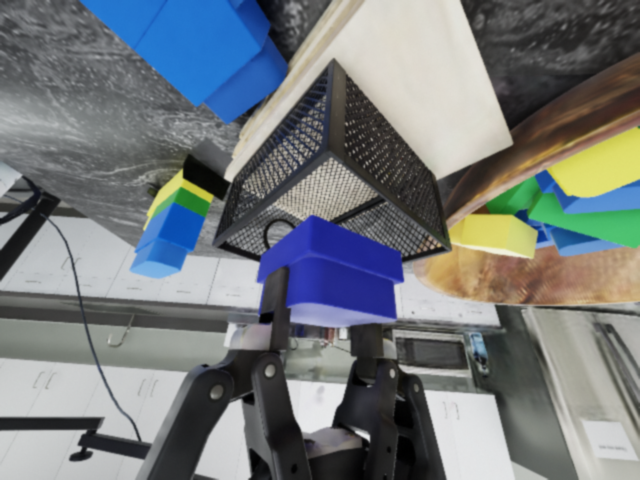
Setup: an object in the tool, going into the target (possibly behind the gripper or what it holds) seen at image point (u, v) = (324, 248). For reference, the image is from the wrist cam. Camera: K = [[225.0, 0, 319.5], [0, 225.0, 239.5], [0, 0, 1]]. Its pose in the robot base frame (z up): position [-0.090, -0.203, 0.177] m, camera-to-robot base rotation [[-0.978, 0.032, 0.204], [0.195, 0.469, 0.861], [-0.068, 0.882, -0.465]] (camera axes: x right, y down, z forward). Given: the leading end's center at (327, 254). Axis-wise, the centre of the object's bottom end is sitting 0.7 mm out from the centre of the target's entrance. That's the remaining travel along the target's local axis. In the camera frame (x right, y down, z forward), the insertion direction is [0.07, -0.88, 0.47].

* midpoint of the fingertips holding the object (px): (327, 278)
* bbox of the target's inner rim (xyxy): [216, 156, 448, 282]
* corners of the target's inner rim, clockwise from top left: (216, 247), (331, 156), (448, 250), (322, 282)
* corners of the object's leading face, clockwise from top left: (260, 255), (311, 213), (401, 252), (335, 277)
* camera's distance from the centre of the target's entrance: 13.7 cm
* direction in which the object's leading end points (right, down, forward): [0.05, -0.88, 0.46]
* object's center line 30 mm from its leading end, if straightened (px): (324, 302)
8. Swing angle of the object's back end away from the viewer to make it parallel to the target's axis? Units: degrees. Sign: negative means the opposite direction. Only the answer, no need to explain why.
-0.2
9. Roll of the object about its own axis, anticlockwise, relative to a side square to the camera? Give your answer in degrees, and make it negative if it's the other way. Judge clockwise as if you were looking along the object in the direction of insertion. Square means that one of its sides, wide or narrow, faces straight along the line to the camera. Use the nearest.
-35.1
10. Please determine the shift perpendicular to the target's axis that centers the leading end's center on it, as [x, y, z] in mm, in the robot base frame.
[0.2, -6.6, 0.0]
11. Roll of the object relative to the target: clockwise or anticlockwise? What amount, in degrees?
anticlockwise, 7.7 degrees
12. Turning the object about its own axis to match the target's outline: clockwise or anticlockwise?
clockwise
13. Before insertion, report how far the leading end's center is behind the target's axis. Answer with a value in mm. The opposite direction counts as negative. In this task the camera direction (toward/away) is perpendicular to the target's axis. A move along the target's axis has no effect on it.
+6.4
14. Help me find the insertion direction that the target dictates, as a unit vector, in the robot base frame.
[0.00, 0.00, -1.00]
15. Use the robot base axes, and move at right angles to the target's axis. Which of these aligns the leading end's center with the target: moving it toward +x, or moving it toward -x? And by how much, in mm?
+x, 0.2 mm
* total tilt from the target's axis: 0.8 degrees
